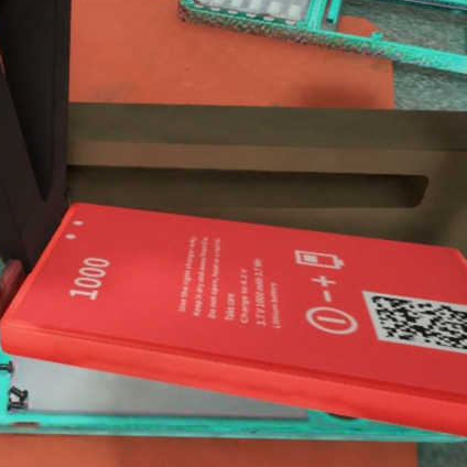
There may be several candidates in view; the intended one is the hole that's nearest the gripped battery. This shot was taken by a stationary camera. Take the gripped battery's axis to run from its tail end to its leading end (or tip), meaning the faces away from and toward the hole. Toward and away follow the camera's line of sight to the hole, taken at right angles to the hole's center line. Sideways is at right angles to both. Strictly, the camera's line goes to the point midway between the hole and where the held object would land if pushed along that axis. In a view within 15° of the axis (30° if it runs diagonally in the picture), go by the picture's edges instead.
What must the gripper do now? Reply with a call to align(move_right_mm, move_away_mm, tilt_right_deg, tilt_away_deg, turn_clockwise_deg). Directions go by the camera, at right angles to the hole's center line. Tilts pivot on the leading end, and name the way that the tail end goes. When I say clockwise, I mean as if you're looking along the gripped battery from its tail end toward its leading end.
align(1.9, -2.2, 8, 13, 0)
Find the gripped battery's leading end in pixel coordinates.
[240, 231]
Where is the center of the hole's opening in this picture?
[236, 192]
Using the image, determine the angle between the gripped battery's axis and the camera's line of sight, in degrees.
26°
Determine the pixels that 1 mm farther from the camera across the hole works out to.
4.3
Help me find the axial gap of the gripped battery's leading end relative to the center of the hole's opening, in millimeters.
9.5 mm
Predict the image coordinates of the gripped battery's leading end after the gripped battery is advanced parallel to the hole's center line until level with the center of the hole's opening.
[230, 204]
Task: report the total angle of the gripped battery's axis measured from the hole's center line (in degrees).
15°
